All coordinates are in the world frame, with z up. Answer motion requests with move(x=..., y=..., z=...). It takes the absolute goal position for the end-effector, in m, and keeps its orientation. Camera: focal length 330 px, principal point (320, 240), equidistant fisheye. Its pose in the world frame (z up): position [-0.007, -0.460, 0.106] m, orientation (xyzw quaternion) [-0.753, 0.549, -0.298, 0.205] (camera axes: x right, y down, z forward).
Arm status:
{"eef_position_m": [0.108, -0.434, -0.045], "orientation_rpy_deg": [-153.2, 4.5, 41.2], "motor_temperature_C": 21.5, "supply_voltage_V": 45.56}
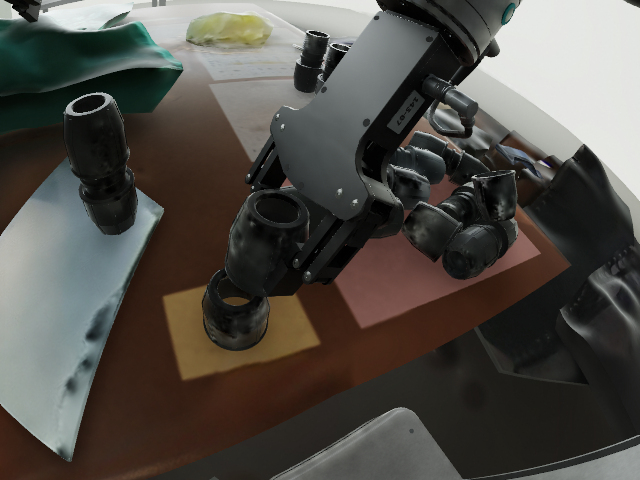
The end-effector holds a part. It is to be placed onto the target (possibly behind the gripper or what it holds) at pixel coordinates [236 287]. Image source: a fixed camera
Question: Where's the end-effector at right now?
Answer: [0.108, -0.434, -0.045]

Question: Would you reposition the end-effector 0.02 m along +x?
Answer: move(x=0.128, y=-0.434, z=-0.045)

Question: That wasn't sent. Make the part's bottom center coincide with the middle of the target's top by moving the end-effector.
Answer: move(x=0.091, y=-0.424, z=-0.051)
